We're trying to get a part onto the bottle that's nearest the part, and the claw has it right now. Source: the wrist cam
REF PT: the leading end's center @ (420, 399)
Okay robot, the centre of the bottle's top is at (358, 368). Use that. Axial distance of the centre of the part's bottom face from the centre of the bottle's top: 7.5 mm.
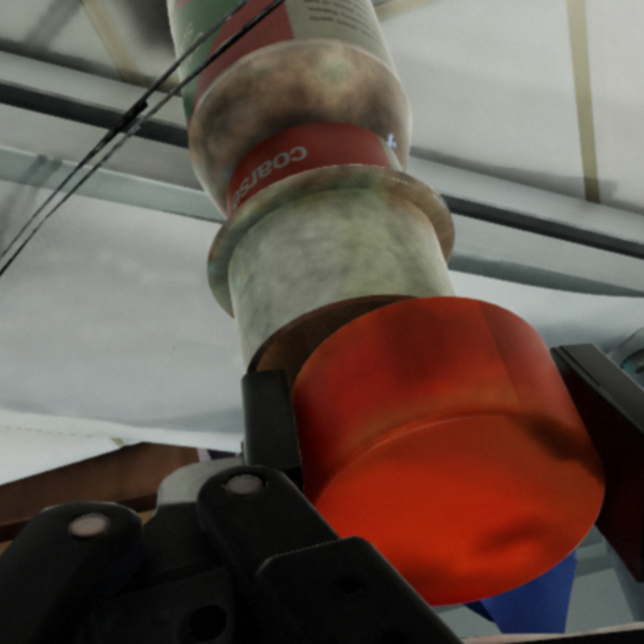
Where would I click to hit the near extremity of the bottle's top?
(337, 300)
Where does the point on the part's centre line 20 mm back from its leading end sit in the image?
(449, 494)
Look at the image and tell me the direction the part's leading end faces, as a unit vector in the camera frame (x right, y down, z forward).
[-0.08, -0.62, 0.78]
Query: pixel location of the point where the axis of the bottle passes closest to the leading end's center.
(368, 406)
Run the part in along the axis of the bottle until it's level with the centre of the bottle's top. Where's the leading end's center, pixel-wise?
(409, 361)
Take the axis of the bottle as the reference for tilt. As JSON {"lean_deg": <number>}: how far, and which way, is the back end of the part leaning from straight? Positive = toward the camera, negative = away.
{"lean_deg": 13}
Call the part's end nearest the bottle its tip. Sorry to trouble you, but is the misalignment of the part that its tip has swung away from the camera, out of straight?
Yes
